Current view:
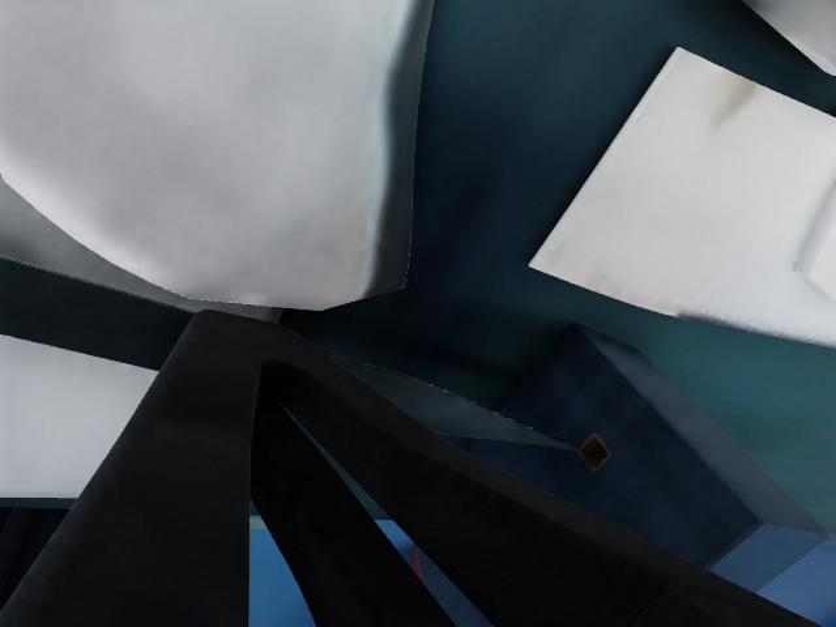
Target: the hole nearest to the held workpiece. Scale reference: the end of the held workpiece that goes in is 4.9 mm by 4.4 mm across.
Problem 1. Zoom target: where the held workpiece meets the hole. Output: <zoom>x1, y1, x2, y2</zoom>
<zoom>480, 360, 640, 520</zoom>
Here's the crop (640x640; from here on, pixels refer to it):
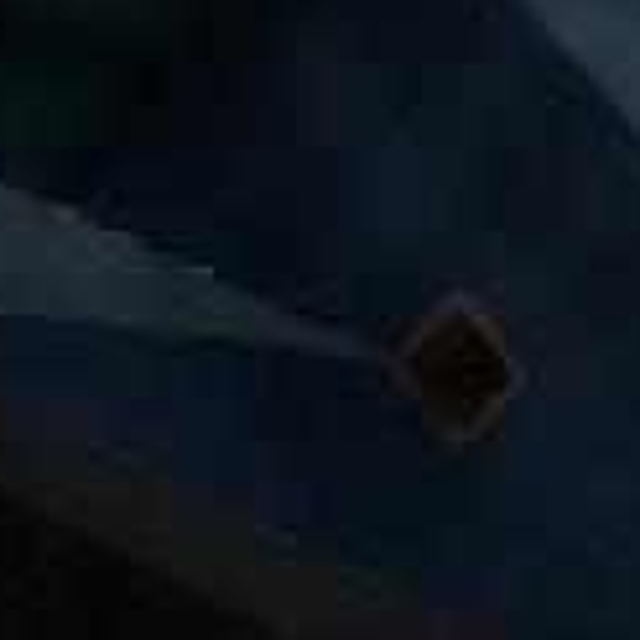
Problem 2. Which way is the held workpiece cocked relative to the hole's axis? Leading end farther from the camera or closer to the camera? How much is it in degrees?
closer, 0.2°
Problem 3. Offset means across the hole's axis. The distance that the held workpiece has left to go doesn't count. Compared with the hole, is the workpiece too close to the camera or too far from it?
Too far
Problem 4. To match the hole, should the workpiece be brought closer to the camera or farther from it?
Closer
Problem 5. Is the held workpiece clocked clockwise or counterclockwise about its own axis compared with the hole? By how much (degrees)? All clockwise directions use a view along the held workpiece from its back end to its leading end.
counterclockwise, 25.6°
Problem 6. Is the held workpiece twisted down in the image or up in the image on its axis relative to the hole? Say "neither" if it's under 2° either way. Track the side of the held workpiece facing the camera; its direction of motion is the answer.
up
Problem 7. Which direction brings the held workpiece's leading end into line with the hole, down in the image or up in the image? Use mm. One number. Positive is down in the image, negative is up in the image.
0.2
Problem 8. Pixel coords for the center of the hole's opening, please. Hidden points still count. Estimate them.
(456,368)
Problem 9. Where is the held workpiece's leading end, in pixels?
(369,344)
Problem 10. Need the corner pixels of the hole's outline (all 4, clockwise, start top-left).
(457,299), (515,376), (455,439), (401,361)
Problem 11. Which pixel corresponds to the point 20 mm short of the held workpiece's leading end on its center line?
(119,276)
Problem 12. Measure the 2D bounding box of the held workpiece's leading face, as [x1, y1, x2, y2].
[336, 319, 404, 370]
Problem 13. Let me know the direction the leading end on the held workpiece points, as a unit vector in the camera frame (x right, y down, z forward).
[0.82, 0.31, 0.48]
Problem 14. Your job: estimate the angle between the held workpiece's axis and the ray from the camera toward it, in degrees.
40.4°
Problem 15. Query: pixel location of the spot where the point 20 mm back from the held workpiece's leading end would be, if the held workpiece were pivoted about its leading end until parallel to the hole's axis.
(119,282)
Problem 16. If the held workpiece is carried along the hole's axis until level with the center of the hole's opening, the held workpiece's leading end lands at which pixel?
(393,350)
